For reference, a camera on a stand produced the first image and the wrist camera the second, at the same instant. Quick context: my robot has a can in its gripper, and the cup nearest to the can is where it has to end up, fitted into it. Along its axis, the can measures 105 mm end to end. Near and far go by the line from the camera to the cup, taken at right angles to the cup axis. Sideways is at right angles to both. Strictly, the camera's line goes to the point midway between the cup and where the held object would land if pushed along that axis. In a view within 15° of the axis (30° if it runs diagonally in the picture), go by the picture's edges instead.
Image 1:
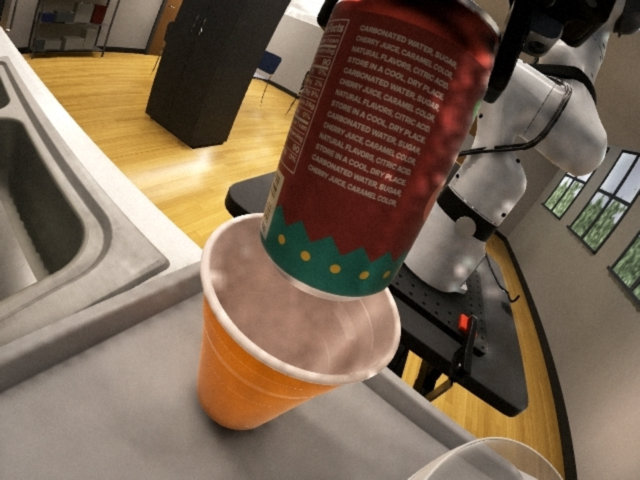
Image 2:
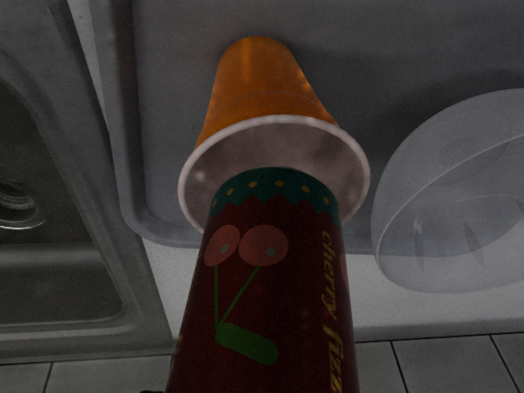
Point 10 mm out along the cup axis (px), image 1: [322, 264]

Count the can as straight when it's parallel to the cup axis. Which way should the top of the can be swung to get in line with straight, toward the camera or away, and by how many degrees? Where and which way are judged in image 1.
Toward the camera, 2°

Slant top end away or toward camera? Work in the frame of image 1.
toward
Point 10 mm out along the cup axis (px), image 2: [277, 213]

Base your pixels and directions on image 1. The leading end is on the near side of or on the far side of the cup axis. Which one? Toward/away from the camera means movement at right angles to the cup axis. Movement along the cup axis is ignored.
Far side
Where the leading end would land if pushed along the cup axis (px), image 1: [314, 275]
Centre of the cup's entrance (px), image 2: [275, 197]
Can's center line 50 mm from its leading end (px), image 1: [369, 149]
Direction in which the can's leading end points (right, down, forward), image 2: [0.08, -0.71, 0.70]
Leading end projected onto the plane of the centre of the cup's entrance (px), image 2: [274, 191]
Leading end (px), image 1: [322, 263]
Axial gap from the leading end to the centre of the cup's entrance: 7.3 mm
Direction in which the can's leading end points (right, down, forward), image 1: [-0.33, 0.83, 0.46]

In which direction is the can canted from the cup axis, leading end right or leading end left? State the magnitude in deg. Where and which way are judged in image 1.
Right, 9°

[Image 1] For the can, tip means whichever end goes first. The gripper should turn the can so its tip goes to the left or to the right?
So the tip goes to the left.
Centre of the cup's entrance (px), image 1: [311, 281]
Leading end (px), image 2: [275, 202]
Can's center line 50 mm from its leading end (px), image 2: [268, 303]

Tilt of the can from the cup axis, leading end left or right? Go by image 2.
Right

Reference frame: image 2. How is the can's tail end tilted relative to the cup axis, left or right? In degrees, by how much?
Left, 9°
